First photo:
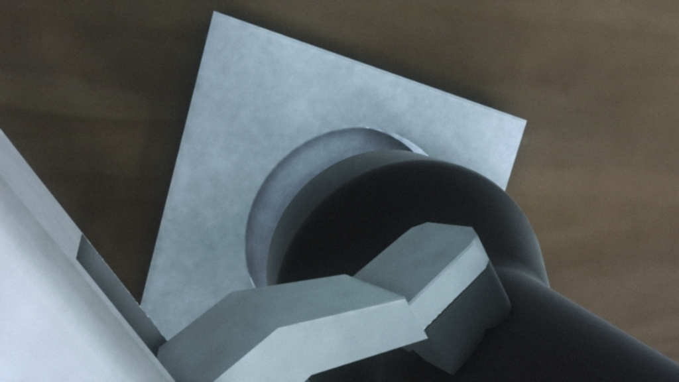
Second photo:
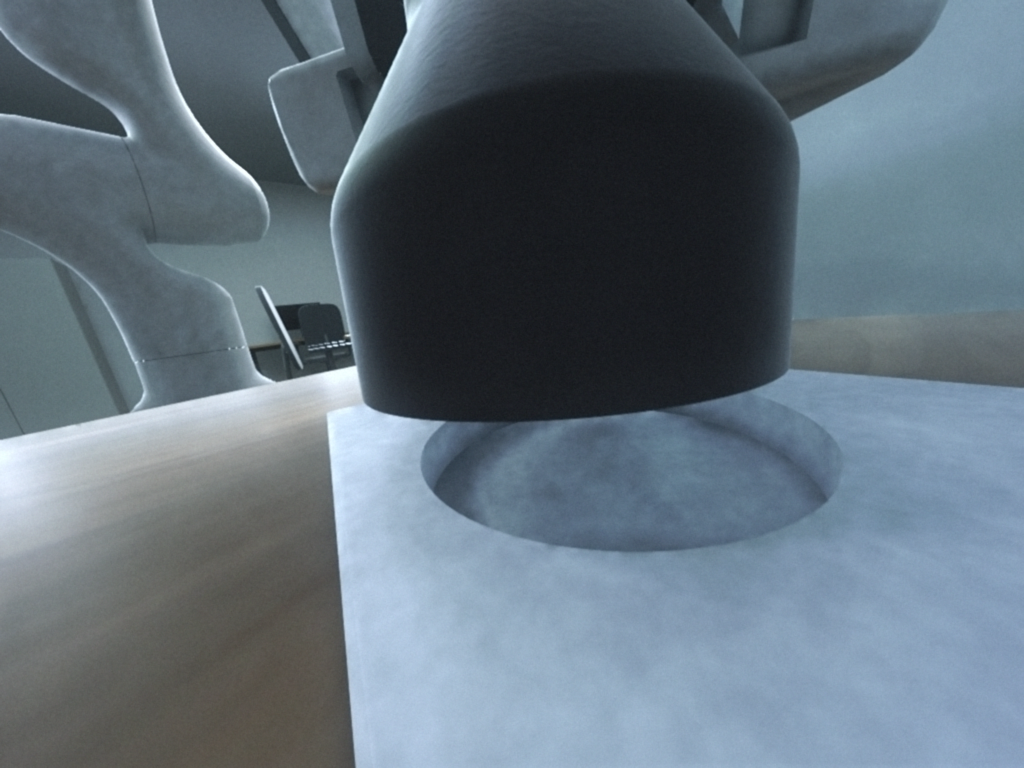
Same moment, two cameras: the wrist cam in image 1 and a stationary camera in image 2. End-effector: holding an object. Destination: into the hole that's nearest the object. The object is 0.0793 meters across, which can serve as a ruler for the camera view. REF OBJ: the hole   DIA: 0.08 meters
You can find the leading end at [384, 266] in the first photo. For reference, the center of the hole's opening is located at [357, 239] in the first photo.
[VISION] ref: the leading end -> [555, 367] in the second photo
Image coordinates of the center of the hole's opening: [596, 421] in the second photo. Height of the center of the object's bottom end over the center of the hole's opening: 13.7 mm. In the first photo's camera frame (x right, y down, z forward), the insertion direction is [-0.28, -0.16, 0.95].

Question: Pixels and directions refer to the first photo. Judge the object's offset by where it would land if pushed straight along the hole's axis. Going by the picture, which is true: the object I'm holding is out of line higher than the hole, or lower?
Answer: lower

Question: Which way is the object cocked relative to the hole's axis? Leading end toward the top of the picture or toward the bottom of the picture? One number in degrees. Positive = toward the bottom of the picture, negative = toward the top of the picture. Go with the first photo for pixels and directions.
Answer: -1

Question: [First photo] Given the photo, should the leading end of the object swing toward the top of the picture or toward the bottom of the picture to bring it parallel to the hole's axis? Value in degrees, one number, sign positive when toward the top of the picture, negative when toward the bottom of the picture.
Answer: -1

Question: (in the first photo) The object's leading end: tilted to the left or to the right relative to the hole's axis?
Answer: Right

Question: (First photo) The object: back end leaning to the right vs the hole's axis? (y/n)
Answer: No
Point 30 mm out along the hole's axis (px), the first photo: [389, 265]
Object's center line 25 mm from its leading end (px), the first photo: [412, 296]
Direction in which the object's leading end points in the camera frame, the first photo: [-0.22, -0.19, 0.96]
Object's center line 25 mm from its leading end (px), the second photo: [545, 250]
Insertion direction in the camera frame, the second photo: [0.13, 0.96, 0.24]
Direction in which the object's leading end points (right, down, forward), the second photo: [0.10, 0.98, 0.18]
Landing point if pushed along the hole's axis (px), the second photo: [560, 424]
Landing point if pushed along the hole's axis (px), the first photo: [370, 255]

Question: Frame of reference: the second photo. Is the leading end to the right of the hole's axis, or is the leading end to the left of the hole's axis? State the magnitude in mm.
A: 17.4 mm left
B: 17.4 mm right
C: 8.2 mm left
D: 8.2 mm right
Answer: C

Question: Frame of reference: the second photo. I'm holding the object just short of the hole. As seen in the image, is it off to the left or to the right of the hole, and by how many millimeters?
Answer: To the left, 8.2 mm
